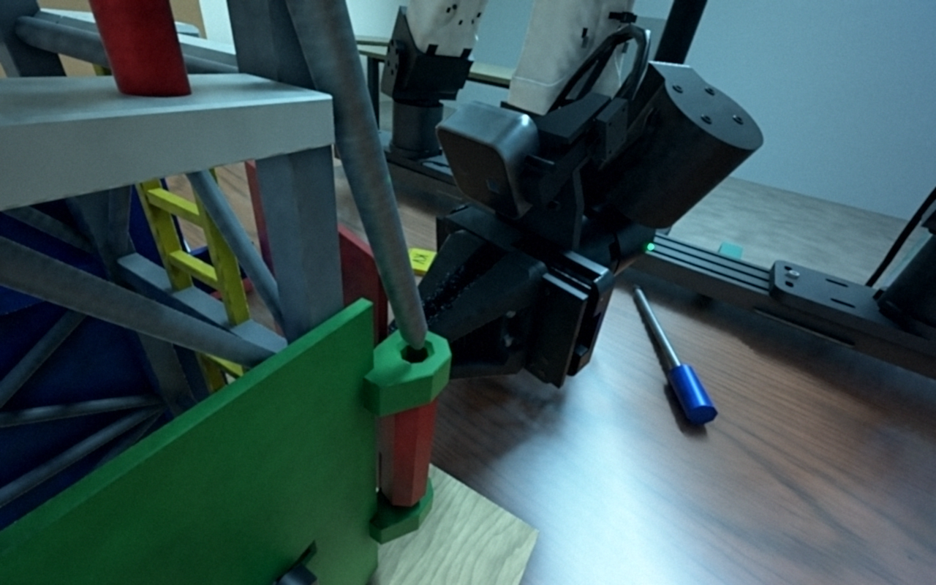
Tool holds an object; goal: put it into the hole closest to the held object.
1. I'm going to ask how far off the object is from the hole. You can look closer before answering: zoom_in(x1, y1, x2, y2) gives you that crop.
zoom_in(300, 230, 490, 420)
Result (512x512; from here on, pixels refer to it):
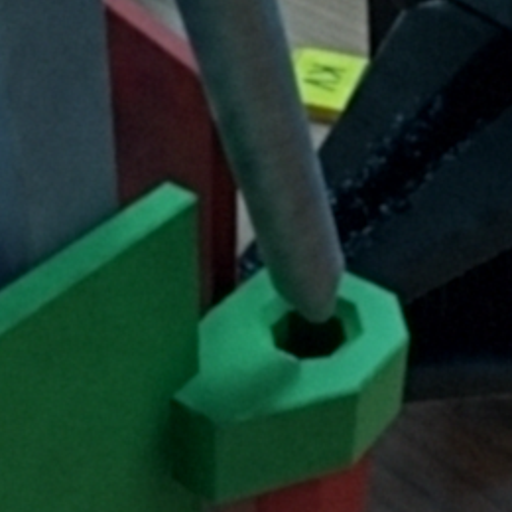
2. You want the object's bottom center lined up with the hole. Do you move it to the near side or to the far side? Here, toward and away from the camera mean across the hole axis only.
Far side
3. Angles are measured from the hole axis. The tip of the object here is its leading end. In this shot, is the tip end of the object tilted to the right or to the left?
It's tilted to the right.
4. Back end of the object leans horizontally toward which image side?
Left
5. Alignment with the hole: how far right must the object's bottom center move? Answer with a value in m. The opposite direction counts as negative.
-0.0008
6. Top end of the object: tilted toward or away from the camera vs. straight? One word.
toward
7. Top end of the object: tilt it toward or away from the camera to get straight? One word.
away
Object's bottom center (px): [319, 313]
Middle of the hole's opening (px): [309, 323]
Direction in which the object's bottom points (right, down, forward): [0.07, 0.66, 0.75]
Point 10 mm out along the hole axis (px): [314, 234]
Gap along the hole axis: 0.0039 m
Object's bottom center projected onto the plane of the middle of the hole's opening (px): [316, 347]
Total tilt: 18 degrees
